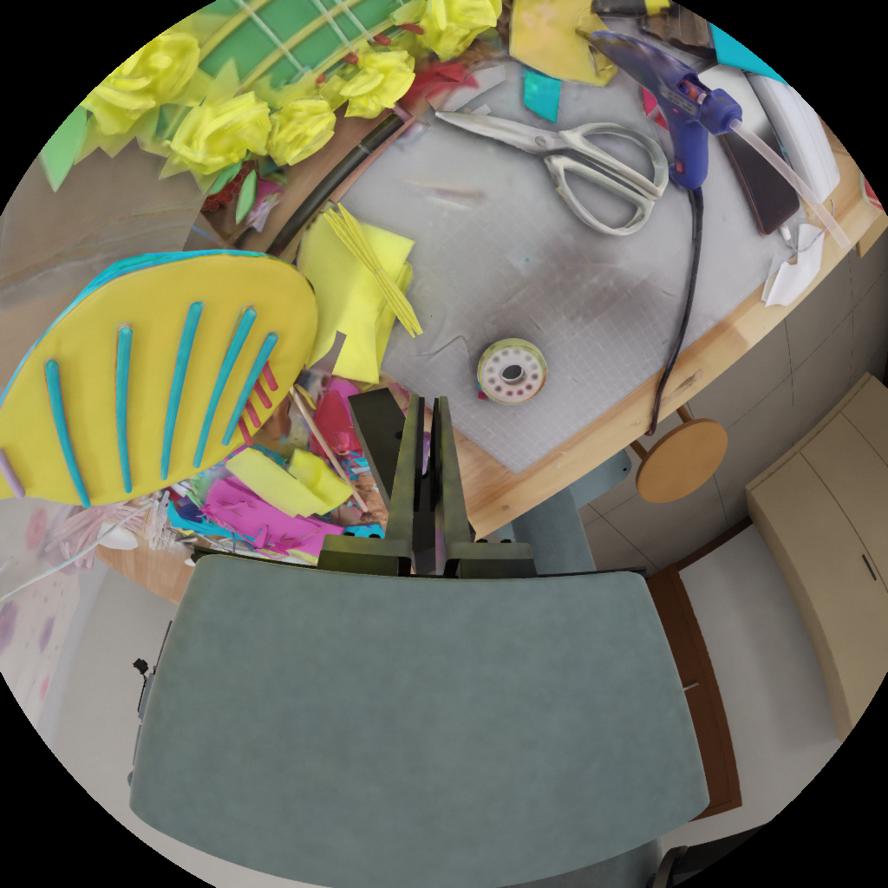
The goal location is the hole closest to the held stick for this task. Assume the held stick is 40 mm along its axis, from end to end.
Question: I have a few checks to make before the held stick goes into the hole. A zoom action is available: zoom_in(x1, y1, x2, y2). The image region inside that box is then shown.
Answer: zoom_in(360, 420, 460, 520)
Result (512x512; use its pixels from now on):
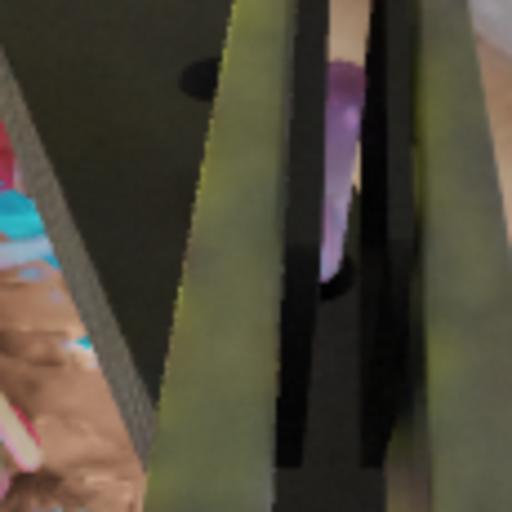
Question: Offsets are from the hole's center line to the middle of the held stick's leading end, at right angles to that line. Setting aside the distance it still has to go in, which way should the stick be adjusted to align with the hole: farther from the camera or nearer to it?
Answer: Farther
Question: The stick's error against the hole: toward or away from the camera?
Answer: Toward
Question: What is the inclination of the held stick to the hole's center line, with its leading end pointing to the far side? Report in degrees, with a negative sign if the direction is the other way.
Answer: 17
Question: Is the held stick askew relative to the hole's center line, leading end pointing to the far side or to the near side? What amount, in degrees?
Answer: Far side, 17 deg
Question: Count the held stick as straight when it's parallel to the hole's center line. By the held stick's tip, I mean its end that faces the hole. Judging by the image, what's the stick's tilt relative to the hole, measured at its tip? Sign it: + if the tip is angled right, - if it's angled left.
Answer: -4°
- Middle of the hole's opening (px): [320, 274]
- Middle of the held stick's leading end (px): [315, 264]
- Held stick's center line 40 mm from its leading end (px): [338, 81]
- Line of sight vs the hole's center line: 44 deg
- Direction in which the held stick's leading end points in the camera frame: [-0.11, 0.54, 0.84]
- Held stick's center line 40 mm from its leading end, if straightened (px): [309, 0]
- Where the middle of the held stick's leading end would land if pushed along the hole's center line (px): [316, 283]
